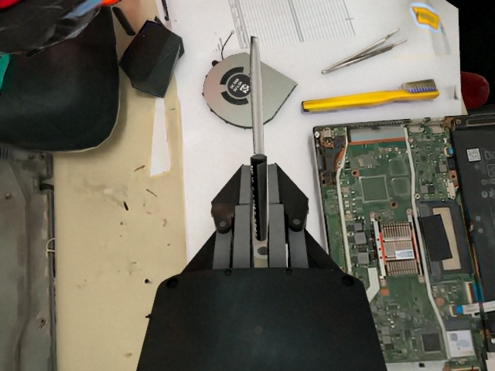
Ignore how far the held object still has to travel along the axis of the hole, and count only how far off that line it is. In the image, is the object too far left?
Yes
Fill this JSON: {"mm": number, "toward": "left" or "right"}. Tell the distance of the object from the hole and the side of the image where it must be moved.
{"mm": 1.7, "toward": "right"}
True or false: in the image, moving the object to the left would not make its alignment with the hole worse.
False
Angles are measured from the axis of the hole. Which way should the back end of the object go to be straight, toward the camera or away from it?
Away from the camera, by 12°.
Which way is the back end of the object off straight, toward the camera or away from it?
Toward the camera, by 12°.
